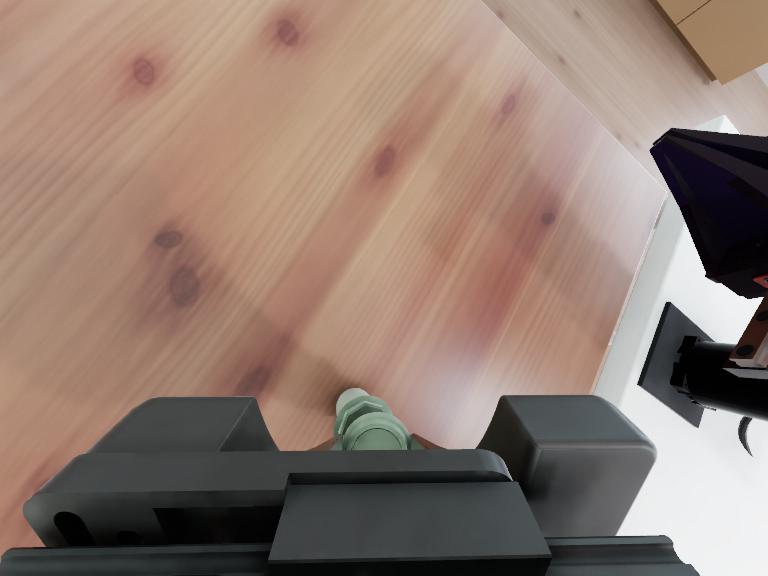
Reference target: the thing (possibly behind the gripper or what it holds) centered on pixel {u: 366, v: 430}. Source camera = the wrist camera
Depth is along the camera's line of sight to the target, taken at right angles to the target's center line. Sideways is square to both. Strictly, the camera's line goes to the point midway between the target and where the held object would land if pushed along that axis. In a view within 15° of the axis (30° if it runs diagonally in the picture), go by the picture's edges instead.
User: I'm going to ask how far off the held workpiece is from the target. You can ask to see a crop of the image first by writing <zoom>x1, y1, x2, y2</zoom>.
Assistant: <zoom>310, 370, 450, 510</zoom>
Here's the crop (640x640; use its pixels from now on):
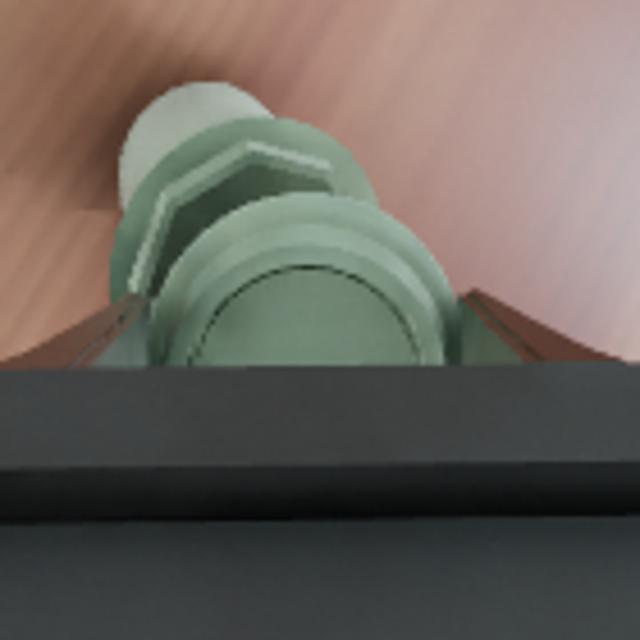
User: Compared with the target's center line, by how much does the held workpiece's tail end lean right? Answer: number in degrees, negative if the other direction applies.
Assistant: -14
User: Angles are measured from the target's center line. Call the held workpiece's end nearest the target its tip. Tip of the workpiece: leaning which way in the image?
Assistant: Right
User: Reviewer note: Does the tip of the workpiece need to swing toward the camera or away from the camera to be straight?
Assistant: The tip needs to swing 7° toward the camera.
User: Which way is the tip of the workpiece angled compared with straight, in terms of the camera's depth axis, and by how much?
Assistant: Away from the camera, 7°
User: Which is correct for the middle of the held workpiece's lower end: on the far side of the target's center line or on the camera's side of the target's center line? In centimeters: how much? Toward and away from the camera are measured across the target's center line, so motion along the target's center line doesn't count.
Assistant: far side, 0.4 cm
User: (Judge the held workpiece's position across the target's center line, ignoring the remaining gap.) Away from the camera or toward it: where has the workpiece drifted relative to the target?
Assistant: Away from it
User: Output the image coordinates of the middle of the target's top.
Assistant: [258, 275]
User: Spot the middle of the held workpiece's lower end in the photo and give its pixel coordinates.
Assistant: [305, 354]
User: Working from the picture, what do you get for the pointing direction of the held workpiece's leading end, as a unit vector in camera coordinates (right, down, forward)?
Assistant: [-0.03, 0.05, 1.00]
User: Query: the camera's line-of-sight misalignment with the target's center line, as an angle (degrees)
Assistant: 28°
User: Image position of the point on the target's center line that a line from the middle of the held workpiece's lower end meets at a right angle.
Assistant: [287, 331]
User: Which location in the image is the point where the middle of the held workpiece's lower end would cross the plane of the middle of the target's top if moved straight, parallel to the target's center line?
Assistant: [275, 296]
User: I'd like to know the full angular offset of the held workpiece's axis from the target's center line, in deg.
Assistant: 15°
